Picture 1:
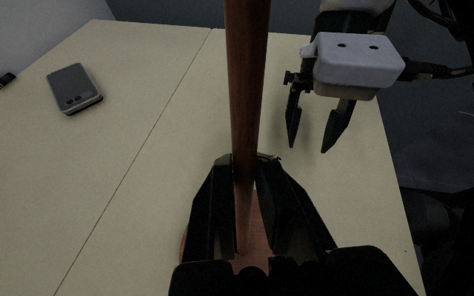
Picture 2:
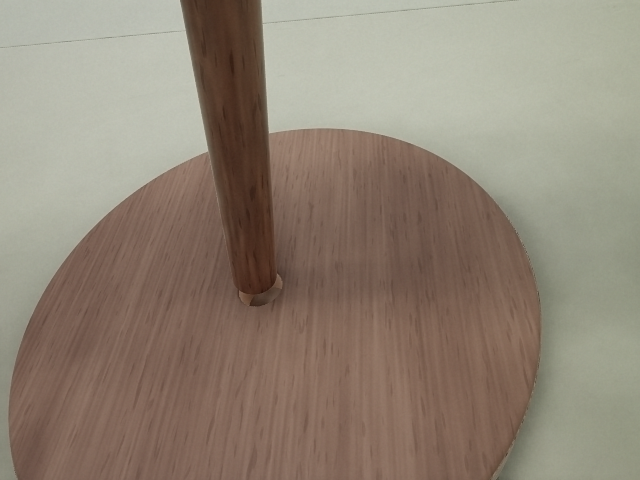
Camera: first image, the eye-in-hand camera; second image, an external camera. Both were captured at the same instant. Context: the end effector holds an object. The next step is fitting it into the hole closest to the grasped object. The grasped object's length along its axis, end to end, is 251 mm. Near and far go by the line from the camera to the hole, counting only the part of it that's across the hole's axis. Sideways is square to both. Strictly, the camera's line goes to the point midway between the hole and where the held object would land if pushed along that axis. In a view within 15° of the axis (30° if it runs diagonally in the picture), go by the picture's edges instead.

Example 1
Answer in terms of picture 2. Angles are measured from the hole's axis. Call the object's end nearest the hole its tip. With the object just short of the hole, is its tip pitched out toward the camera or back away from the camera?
Back away from the camera

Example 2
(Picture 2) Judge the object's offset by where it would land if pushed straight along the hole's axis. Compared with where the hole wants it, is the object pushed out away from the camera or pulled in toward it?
Pulled in

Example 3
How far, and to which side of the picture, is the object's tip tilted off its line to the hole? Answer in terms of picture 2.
11.2° to the left
